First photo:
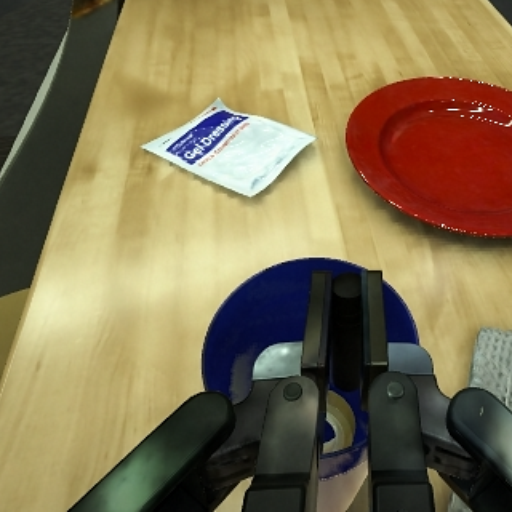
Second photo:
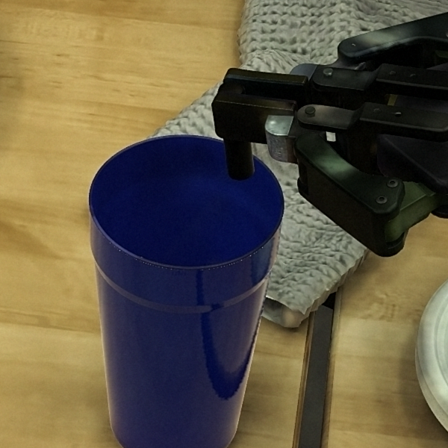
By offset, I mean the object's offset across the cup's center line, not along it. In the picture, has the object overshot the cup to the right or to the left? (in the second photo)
It has overshot to the right.
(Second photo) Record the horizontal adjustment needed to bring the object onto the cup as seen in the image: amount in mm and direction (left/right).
23.2 mm left
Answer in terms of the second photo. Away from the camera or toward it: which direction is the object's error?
Away from the camera.
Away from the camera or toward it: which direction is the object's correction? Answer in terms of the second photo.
Toward the camera.
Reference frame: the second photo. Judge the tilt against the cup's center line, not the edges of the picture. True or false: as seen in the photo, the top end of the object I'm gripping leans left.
True
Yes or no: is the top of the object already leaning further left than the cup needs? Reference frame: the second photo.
yes
